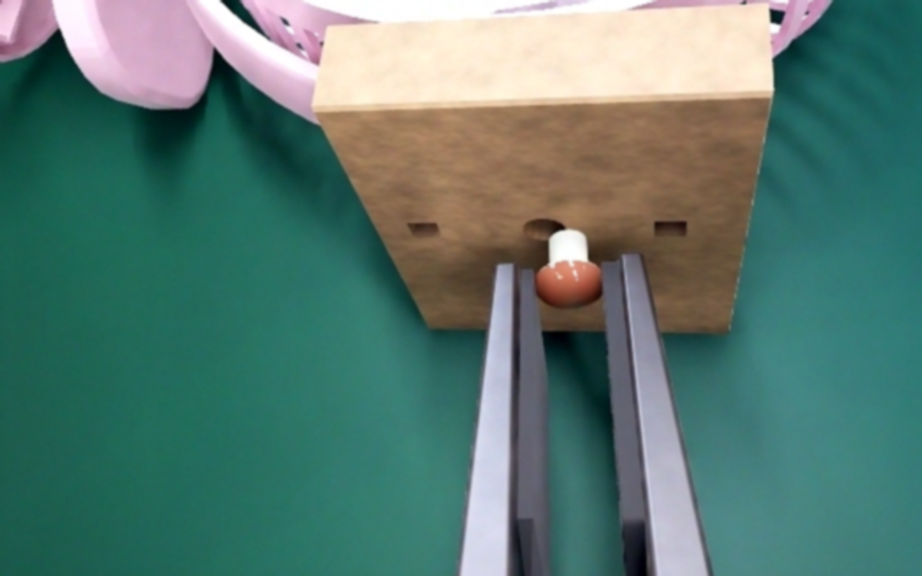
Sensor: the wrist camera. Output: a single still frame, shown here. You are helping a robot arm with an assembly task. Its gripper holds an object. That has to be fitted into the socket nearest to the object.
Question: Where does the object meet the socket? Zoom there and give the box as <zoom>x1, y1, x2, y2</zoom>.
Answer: <zoom>500, 170, 650, 320</zoom>
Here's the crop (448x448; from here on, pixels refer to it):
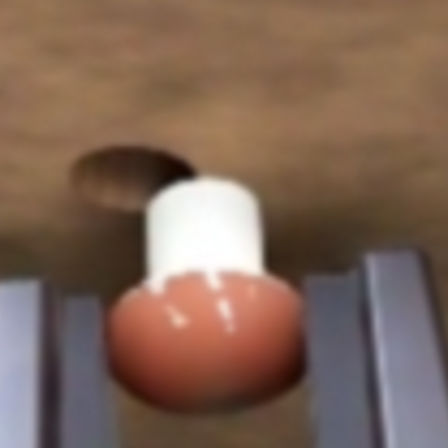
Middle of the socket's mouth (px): (133, 178)
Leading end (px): (202, 215)
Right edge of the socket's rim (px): (199, 182)
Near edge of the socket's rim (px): (134, 146)
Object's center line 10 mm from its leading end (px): (210, 350)
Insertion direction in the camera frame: [0.09, -0.90, 0.42]
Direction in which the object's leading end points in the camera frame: [0.03, -0.80, 0.59]
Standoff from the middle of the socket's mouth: 0.9 mm
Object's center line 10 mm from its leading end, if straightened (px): (195, 366)
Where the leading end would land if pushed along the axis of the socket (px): (203, 202)
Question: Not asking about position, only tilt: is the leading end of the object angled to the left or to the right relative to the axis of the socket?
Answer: Left
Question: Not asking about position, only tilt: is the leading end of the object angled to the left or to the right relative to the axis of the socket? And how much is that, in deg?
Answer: 5° left
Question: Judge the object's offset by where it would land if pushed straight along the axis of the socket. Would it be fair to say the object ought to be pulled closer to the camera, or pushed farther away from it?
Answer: pulled
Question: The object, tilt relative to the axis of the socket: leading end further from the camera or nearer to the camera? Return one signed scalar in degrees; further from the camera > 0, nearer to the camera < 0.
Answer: 11
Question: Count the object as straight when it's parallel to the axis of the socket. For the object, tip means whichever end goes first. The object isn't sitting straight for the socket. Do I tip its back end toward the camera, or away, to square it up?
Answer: Away
